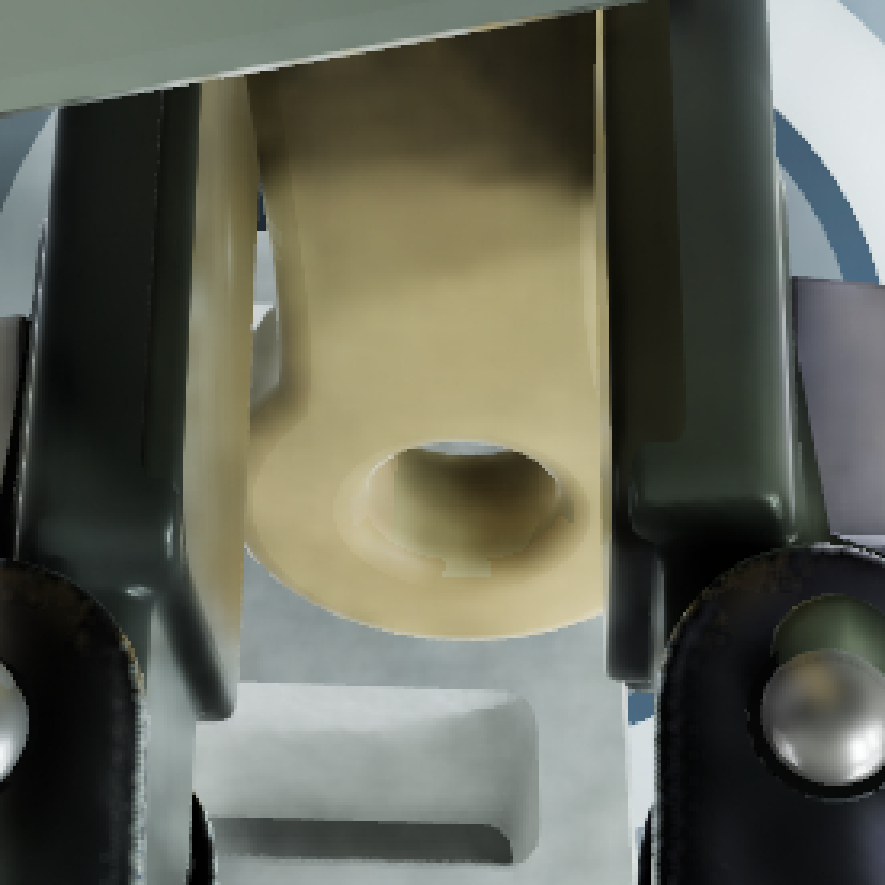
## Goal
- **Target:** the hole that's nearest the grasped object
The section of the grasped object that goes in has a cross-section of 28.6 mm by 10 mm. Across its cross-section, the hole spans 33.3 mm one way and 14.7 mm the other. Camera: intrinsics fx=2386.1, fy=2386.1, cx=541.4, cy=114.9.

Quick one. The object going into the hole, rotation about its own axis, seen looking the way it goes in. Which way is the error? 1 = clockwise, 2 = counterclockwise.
1

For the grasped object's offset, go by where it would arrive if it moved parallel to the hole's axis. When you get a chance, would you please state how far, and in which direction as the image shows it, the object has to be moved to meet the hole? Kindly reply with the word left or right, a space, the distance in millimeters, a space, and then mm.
left 9.5 mm

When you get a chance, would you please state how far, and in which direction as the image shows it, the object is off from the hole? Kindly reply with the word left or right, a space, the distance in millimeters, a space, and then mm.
right 9.5 mm

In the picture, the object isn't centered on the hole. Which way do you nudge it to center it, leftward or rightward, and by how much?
Leftward, 9.5 mm

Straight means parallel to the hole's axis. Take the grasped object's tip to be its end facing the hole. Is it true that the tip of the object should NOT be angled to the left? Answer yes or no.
no

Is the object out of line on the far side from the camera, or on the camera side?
On the camera side, 4.7 mm.

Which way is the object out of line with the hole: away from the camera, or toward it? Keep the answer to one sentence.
It is out of line toward the camera.
